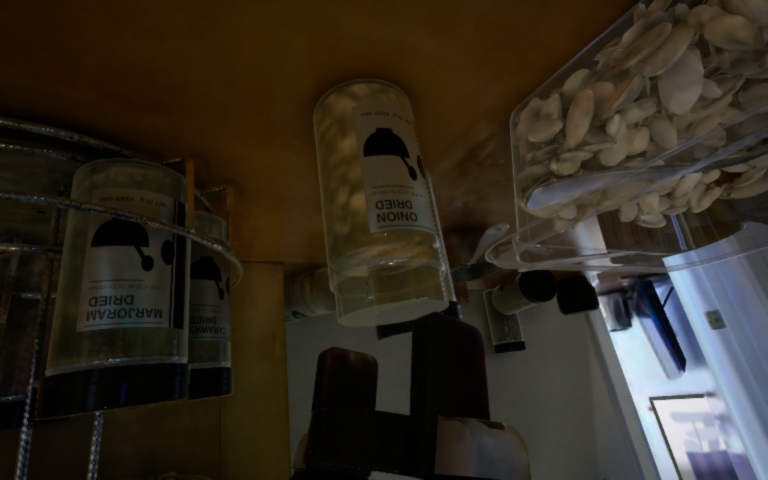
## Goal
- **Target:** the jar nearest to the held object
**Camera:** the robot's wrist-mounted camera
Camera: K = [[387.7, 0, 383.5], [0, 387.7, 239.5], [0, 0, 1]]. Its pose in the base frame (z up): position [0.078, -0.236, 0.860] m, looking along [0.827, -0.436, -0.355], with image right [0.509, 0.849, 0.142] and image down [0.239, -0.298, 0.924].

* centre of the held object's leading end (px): (388, 426)
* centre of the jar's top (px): (393, 314)
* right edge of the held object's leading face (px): (466, 437)
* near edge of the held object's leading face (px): (389, 411)
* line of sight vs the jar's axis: 80 degrees
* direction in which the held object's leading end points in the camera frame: [0.14, -0.82, 0.55]
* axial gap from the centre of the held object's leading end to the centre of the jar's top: 33.5 mm
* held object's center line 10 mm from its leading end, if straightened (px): (393, 465)
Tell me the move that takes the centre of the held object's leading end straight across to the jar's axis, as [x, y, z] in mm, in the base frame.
[15.0, -0.8, 0.0]
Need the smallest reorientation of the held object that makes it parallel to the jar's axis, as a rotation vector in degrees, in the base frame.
[-7, 19, 0]
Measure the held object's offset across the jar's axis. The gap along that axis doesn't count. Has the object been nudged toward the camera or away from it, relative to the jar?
Toward it
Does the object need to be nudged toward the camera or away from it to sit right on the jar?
Away from it
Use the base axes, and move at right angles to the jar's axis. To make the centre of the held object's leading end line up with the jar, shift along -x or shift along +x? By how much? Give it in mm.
+x, 15.0 mm
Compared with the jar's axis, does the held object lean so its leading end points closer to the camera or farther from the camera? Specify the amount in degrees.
farther, 13 degrees
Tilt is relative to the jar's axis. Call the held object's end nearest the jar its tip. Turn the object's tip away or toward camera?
toward
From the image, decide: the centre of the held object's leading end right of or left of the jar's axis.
left
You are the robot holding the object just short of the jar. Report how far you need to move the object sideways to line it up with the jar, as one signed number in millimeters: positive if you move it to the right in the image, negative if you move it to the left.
+6.7 mm
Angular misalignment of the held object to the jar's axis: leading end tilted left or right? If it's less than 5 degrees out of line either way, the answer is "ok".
right
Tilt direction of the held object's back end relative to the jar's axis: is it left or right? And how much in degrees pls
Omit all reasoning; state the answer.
left, 16 degrees
